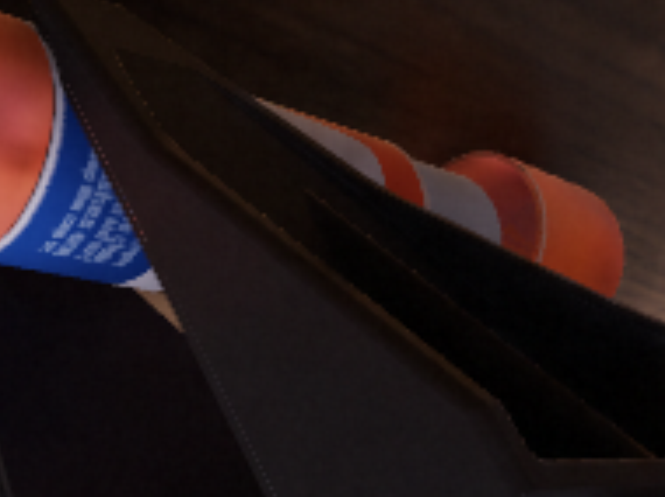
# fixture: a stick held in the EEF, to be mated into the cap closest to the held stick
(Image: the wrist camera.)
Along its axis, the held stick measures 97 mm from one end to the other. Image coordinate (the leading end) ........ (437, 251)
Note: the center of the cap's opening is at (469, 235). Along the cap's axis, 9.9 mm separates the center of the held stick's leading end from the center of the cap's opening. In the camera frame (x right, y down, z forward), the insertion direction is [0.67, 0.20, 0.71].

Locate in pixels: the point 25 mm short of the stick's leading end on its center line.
(323, 222)
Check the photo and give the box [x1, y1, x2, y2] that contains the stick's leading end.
[376, 173, 502, 330]
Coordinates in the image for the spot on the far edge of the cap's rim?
(411, 217)
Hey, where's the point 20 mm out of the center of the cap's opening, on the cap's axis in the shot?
(388, 209)
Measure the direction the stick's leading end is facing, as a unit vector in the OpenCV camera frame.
[0.68, 0.18, 0.71]
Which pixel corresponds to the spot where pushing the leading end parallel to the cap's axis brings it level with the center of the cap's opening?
(476, 263)
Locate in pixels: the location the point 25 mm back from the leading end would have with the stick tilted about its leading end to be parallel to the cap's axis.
(325, 218)
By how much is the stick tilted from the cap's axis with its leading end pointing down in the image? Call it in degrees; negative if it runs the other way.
-1
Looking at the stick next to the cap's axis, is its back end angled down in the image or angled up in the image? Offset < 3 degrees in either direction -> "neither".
neither
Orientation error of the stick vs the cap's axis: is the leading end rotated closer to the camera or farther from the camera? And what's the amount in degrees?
0 degrees
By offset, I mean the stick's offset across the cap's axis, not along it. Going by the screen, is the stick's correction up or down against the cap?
The correction is up on the screen.
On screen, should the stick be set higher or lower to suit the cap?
higher
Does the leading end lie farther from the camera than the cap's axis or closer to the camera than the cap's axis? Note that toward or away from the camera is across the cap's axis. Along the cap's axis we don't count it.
closer
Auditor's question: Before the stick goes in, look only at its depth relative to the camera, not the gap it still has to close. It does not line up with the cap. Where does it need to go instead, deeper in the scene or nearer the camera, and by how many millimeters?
Deeper in the scene, 2.8 mm
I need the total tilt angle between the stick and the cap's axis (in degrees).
1
